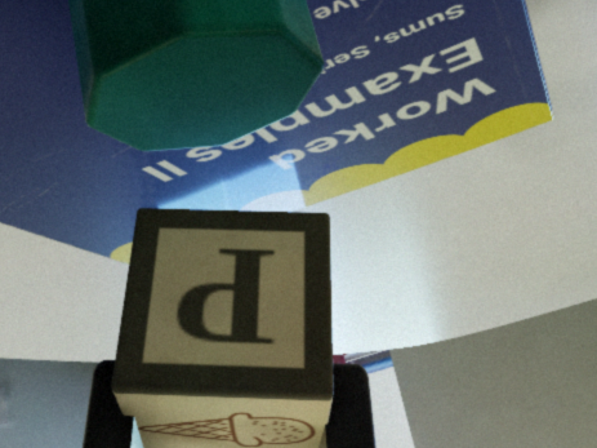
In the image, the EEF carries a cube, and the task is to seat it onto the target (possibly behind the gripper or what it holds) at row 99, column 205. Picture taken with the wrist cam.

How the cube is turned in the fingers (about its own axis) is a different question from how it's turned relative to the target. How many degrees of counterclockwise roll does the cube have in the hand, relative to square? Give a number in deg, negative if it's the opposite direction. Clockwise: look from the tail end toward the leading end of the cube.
2

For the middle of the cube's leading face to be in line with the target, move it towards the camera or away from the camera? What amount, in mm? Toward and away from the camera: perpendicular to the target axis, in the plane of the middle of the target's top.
towards, 9 mm

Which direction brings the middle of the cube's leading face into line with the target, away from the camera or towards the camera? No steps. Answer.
towards

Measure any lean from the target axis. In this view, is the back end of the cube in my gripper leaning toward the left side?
Yes

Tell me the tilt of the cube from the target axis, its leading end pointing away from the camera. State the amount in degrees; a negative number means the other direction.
14

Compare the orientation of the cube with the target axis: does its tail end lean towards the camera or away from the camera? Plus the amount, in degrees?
towards, 14°

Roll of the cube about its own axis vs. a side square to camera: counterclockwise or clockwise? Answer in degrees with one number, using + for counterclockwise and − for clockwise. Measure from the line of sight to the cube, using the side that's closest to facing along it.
3

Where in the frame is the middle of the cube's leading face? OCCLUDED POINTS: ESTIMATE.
x=236, y=260

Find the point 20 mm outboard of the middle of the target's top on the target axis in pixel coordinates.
x=227, y=208

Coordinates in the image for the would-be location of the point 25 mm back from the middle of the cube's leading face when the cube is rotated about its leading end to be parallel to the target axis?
x=266, y=414

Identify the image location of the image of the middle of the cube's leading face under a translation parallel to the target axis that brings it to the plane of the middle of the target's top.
x=208, y=122

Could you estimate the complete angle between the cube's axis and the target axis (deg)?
19°
